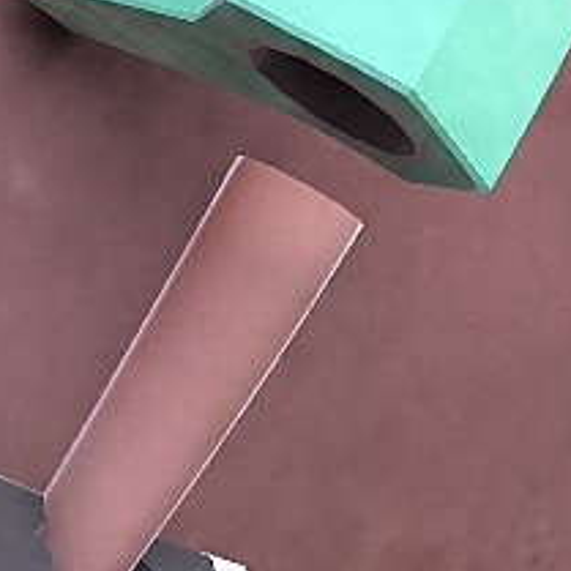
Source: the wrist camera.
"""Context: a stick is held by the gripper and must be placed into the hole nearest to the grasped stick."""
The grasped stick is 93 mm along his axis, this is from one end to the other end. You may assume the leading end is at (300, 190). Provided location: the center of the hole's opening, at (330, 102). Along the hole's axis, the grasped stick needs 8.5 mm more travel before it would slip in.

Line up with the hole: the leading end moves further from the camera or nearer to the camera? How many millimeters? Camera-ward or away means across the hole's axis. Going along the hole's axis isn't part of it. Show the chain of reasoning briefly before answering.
Leading end at (300, 190), hole at (330, 102)
Gap along the axis ≈ 8.5 mm
Pushed straight in, it lands at (352, 107)
Its miss has a component of 7.9 px nearer to the camera
Scale that way ≈ 2.61 px/mm
Offset = 7.9 / 2.61 = 3.0 mm
So: 3.0 mm further

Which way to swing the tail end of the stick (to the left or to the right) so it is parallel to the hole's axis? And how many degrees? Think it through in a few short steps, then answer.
Leading end at (300, 190)
30 mm back along its center line: (126, 493)
If it were straight, that would be at (107, 483)
The difference has a component of 21.6 px to the right
At about 11.43 px/mm, that's 21.6 / 11.43 = 1.9 mm
Its tail end leans asin(1.9 / 30) = 4° that way, so its leading end points to the left
So: 4° left

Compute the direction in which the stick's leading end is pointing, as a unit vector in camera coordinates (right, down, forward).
[0.48, -0.87, -0.11]

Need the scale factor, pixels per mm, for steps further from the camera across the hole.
2.5
